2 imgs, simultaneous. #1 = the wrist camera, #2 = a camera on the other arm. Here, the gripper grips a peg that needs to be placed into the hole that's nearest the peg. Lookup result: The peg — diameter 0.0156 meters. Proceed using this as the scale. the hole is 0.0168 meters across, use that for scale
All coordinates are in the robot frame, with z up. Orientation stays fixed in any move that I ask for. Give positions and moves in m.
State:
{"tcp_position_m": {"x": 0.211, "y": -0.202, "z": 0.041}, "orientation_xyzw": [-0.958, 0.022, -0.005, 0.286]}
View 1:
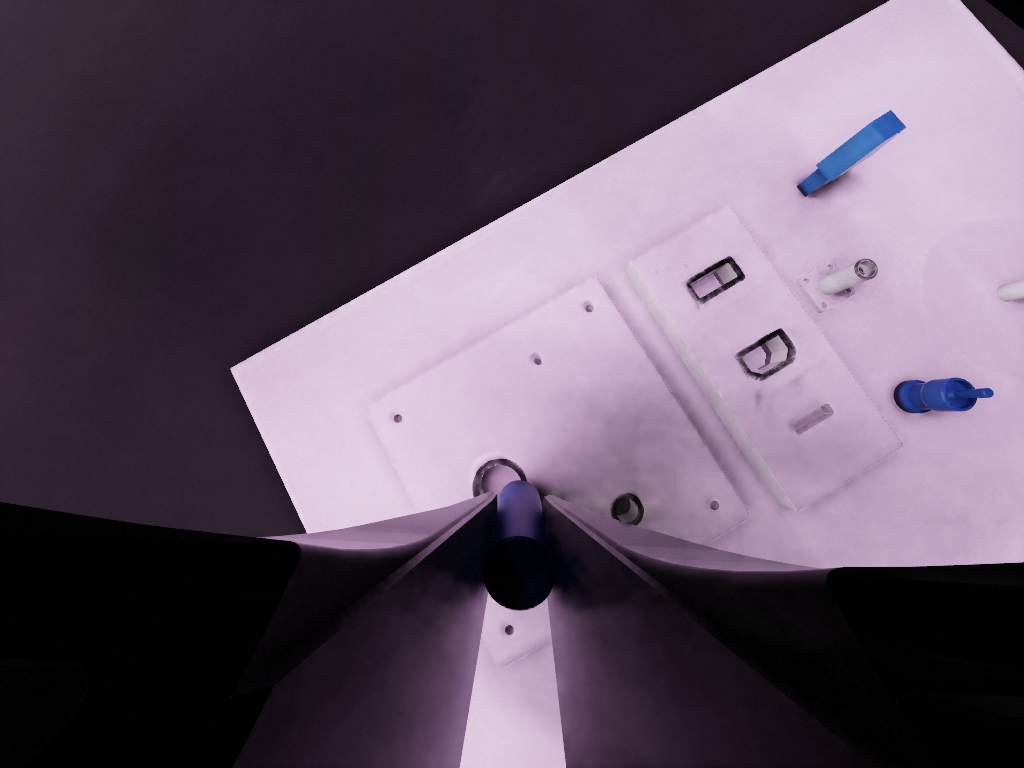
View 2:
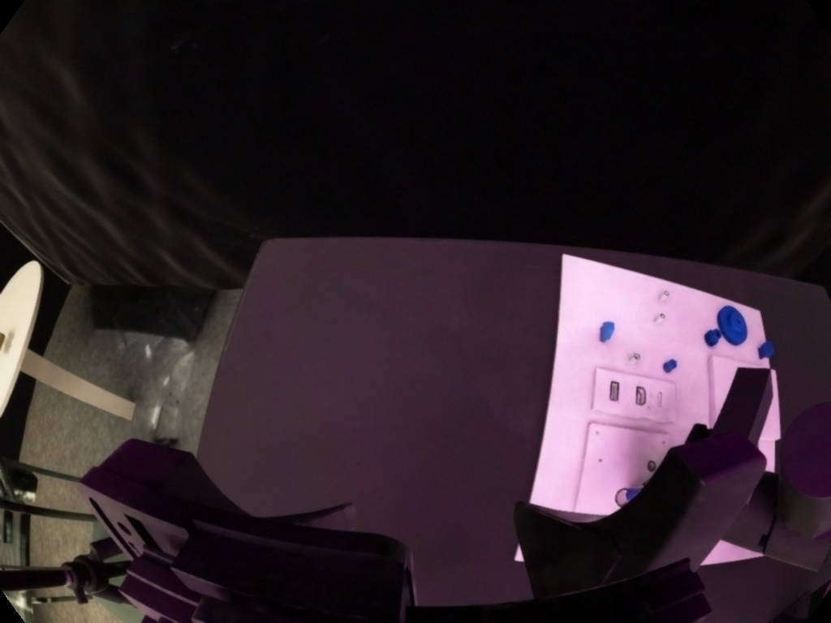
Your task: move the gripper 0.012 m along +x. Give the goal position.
{"x": 0.223, "y": -0.202, "z": 0.041}
